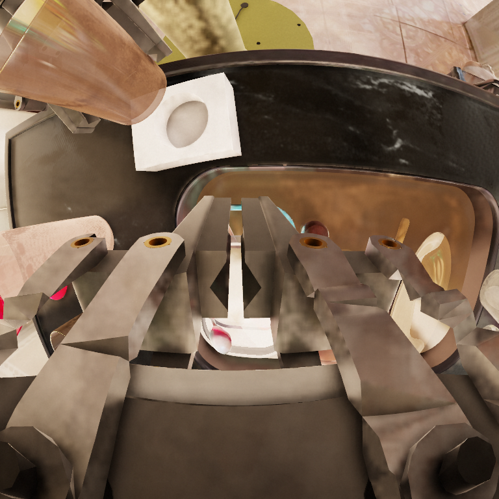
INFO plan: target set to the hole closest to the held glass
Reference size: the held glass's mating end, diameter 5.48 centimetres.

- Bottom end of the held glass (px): [139, 95]
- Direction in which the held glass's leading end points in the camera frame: [0.22, -0.13, 0.97]
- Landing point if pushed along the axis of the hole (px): [171, 112]

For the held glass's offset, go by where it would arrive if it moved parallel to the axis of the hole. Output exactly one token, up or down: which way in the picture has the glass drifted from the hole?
up

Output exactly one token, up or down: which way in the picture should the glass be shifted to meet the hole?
down
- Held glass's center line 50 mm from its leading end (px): [93, 67]
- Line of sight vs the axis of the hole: 27.9 degrees

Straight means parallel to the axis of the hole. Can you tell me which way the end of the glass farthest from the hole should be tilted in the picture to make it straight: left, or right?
Right
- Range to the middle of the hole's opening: 24.6 cm

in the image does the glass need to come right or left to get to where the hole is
right
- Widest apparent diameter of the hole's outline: 59 px
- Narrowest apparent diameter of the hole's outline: 50 px
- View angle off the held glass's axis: 47.3 degrees

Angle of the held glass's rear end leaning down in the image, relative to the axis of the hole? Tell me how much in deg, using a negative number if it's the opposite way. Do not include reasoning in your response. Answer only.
-7.8

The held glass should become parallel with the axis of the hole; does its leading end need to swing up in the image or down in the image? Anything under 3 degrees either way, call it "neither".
Up
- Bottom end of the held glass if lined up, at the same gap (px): [149, 103]
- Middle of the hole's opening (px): [179, 119]
